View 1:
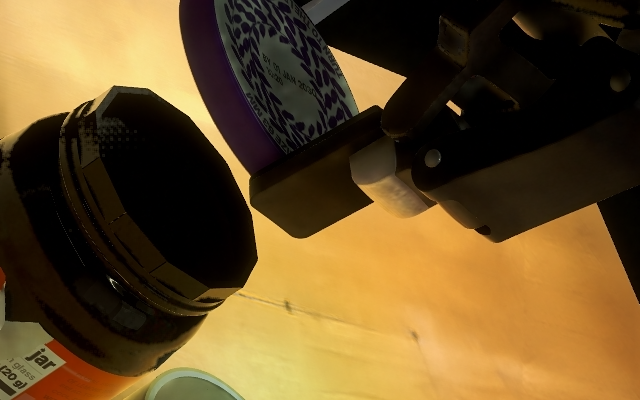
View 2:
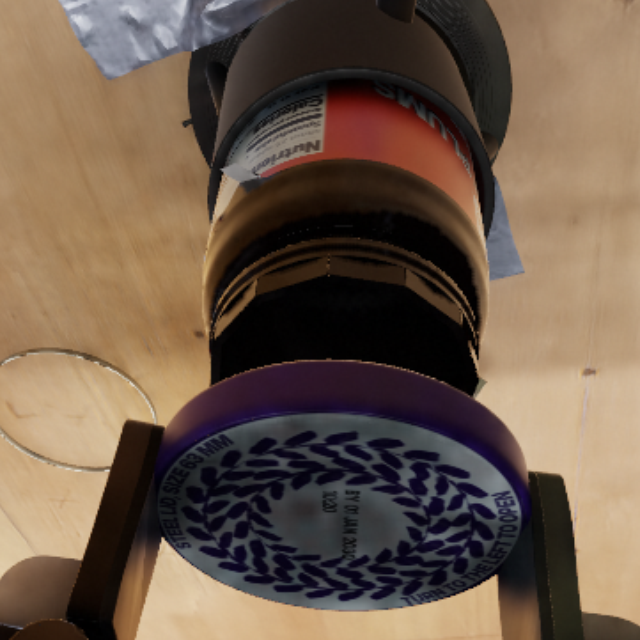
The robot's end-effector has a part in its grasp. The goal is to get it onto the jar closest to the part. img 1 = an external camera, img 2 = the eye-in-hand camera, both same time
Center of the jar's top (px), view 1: [178, 185]
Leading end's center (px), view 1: [259, 96]
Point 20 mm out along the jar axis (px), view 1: [237, 144]
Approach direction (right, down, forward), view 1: [-0.76, 0.50, 0.43]
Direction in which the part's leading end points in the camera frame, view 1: [-0.82, 0.43, 0.37]
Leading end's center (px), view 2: [341, 481]
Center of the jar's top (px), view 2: [343, 386]
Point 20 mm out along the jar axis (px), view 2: [341, 453]
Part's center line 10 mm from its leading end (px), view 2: [338, 529]
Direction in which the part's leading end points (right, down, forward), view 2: [0.06, -0.79, 0.60]
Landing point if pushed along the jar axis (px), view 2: [345, 351]
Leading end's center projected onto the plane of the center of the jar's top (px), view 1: [151, 171]
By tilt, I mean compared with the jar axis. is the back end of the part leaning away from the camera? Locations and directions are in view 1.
yes
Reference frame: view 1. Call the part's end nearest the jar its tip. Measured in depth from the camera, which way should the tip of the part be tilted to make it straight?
Away from the camera
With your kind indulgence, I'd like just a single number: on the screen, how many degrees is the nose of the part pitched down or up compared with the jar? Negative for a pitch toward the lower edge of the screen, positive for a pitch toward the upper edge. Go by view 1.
+5°
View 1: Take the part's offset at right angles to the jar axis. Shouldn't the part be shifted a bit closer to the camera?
No
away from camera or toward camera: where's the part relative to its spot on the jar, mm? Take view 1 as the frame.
toward camera, 7.4 mm
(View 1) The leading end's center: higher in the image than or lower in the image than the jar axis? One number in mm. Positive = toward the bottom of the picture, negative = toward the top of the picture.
-6.7
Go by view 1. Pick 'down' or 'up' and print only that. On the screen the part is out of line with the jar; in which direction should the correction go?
down
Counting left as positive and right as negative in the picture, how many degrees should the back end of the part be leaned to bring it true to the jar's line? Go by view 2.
-2°
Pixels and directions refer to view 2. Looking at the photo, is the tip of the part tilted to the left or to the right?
To the right.
